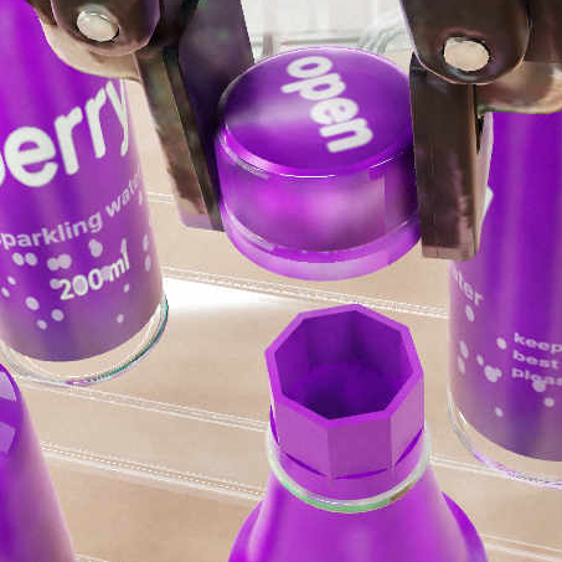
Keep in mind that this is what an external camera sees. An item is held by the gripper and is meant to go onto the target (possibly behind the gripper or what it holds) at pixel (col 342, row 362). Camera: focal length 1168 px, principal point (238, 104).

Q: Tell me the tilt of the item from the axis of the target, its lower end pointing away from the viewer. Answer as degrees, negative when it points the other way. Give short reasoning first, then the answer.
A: Lower end at (325, 202)
10 mm back along its center line: (322, 147)
If it were straight, that would be at (321, 146)
The difference has a component of 1.3 px toward the viewer
At about 4.81 px/mm, that's 1.3 / 4.81 = 0.3 mm
Its top leans asin(0.3 / 10) = 2° that way, so its lower end points away from the viewer
=> 2
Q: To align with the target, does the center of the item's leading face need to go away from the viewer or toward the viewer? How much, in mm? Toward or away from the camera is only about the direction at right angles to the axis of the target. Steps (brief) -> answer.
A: Lower end at (325, 202), target at (342, 362)
Gap along the axis ≈ 28.2 mm
Pushed straight on, it lands at (335, 338)
Its miss has a component of 24.1 px away from the viewer
Scale that way ≈ 5.14 px/mm
Offset = 24.1 / 5.14 = 4.7 mm
=> 4.7 mm toward
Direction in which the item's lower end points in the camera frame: [0.10, 0.77, 0.63]
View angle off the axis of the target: 40°
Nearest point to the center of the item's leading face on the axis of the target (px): (332, 225)
